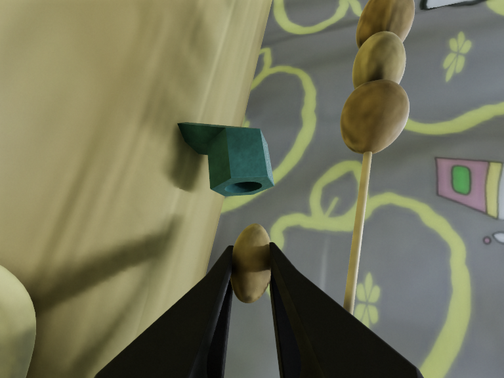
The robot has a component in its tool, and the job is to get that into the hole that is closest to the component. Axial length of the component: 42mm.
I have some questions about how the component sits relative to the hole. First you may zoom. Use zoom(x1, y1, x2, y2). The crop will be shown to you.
zoom(180, 140, 360, 320)
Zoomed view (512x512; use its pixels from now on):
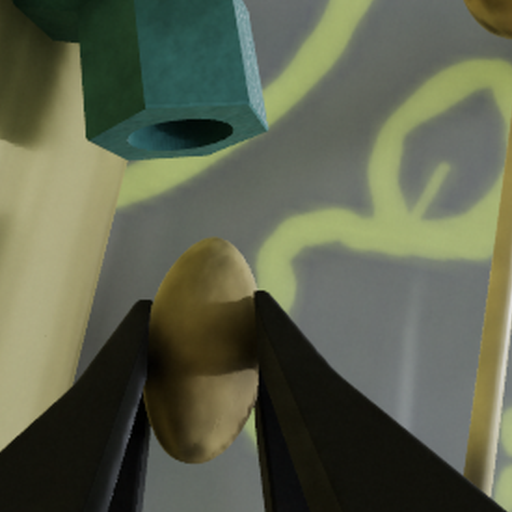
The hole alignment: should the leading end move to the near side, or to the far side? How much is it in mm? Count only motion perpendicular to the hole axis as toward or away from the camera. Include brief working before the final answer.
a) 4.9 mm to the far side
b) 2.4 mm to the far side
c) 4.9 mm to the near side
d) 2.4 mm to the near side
Leading end at (217, 239), hole at (181, 135)
Gap along the axis ≈ 22.9 mm
Pushed straight in, it lands at (203, 139)
Its miss has a component of 6.5 px to the far side
Scale that way ≈ 1.32 px/mm
Offset = 6.5 / 1.32 = 4.9 mm
Final answer: c
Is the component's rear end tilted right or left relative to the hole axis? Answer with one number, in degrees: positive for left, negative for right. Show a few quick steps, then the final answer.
Leading end at (217, 239)
30 mm back along its center line: (200, 387)
If it were straight, that would be at (237, 389)
The difference has a component of 35.9 px left
At about 5.19 px/mm, that's 35.9 / 5.19 = 6.9 mm
Its rear end leans asin(6.9 / 30) = 13° that way, so its leading end points right
Final answer: 13
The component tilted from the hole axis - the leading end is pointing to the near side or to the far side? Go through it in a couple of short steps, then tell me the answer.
If it were straight, the component would be seen about 84° from end-on
It's seen about 64° from end-on
Its rear end leans 84 - 64 = 20° to the near side, so its leading end points to the far side
Final answer: Far side
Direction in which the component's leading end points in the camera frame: [0.12, -0.80, 0.59]
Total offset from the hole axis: 6.9 mm
